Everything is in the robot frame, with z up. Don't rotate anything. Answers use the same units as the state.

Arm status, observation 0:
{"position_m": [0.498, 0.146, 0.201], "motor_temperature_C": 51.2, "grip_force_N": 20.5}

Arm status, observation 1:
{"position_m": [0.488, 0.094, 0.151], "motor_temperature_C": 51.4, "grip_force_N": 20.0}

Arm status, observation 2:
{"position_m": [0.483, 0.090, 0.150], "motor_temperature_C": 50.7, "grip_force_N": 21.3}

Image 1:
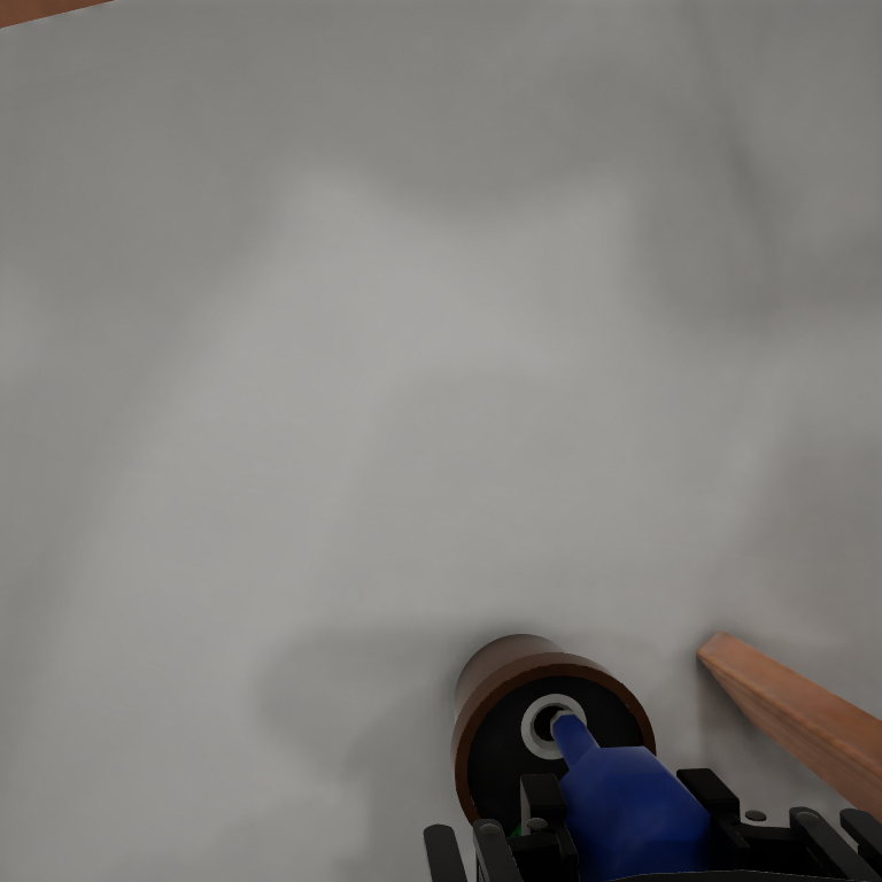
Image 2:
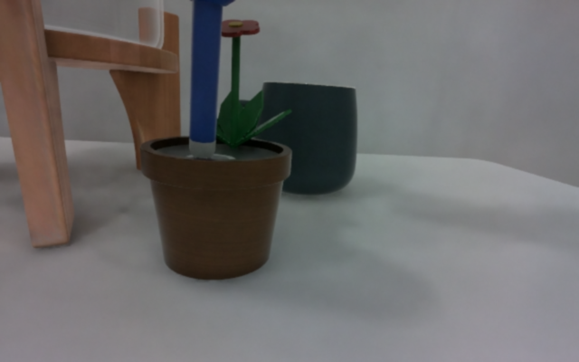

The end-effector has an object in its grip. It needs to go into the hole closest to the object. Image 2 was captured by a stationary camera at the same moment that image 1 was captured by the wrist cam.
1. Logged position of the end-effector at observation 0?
[0.498, 0.146, 0.201]
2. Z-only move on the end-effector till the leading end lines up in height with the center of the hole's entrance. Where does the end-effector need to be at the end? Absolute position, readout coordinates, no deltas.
[0.483, 0.090, 0.148]
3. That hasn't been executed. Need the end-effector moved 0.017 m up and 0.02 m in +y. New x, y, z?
[0.483, 0.110, 0.167]
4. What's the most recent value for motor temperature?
50.7 C
